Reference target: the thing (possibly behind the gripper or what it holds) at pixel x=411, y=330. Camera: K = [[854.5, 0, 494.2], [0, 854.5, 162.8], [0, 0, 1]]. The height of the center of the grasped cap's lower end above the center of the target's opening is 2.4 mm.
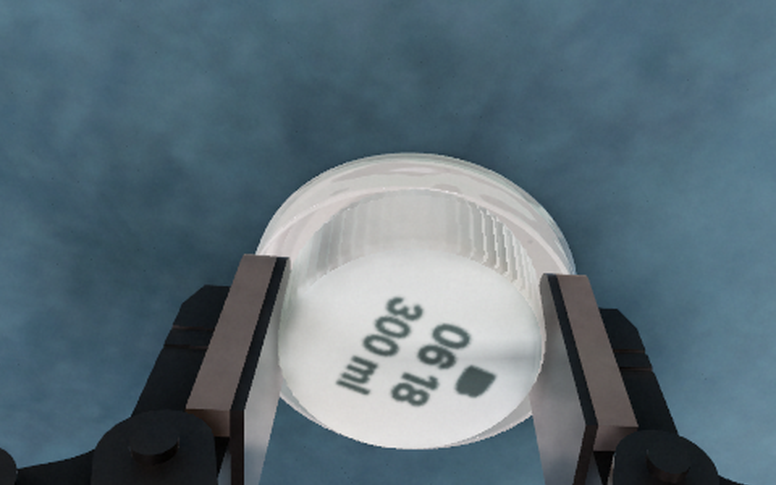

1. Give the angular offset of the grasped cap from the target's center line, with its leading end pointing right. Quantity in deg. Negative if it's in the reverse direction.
-4

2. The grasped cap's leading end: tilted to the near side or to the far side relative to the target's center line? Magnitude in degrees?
far side, 1°

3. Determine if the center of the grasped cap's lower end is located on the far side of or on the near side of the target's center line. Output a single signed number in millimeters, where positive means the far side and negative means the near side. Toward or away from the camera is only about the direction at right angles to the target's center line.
-11.5

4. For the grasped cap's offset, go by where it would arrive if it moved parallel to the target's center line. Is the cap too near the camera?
Yes

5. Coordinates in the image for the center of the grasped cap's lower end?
[414, 287]

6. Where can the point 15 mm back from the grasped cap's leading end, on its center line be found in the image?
[413, 348]

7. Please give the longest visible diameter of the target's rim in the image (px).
331 px

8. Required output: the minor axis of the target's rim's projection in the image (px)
253 px

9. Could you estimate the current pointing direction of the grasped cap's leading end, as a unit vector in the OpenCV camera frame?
[-0.07, -0.49, 0.87]

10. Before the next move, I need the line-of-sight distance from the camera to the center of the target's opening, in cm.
15.4 cm

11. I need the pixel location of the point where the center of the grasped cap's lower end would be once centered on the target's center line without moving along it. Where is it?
[410, 339]

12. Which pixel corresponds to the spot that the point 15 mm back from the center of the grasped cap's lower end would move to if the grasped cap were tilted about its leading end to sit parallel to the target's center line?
[406, 349]
